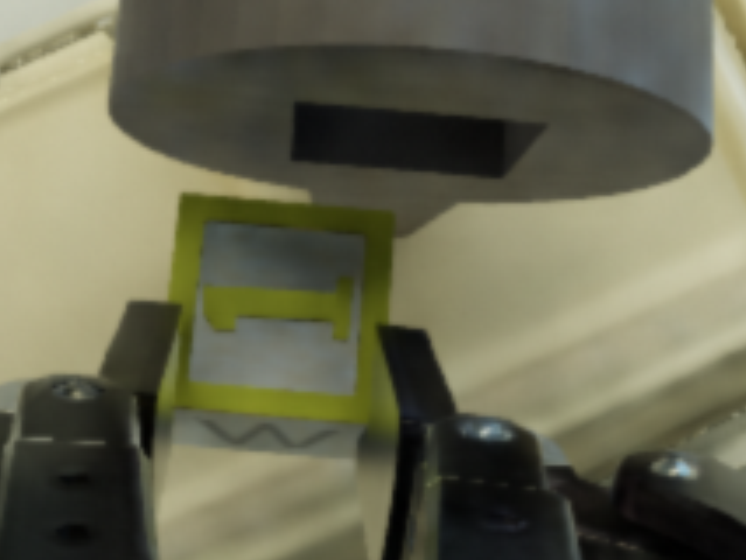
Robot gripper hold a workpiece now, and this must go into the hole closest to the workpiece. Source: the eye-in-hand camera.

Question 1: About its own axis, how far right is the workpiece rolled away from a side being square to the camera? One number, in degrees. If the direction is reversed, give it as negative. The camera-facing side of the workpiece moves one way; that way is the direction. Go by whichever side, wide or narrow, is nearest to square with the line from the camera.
0

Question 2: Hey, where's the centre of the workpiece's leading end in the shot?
(283, 238)

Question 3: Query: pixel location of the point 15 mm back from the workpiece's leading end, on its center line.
(274, 338)

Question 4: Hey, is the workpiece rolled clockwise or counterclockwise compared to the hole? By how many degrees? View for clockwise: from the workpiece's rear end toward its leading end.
1 deg clockwise

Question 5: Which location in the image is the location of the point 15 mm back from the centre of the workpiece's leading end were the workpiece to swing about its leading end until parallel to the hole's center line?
(275, 341)

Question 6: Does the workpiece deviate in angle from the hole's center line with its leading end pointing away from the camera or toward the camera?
Away

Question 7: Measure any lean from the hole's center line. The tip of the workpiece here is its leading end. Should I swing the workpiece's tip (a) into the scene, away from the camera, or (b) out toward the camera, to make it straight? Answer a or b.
b

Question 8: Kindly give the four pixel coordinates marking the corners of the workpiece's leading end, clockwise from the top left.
(180, 192), (395, 211), (371, 278), (188, 261)

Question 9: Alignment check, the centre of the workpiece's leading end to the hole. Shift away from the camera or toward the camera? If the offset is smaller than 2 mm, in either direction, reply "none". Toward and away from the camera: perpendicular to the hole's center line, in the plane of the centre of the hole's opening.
Toward

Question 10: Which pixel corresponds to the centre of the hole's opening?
(408, 143)

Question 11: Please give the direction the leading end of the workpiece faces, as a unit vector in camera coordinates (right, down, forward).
[0.08, -0.96, 0.26]

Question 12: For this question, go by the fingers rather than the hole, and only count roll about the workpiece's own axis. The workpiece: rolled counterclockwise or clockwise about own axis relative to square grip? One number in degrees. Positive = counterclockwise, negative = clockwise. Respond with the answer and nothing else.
2

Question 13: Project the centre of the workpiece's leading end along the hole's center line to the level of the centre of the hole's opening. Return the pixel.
(290, 159)

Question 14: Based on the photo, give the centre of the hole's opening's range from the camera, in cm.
17.1 cm

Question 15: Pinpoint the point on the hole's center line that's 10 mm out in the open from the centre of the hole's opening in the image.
(404, 216)
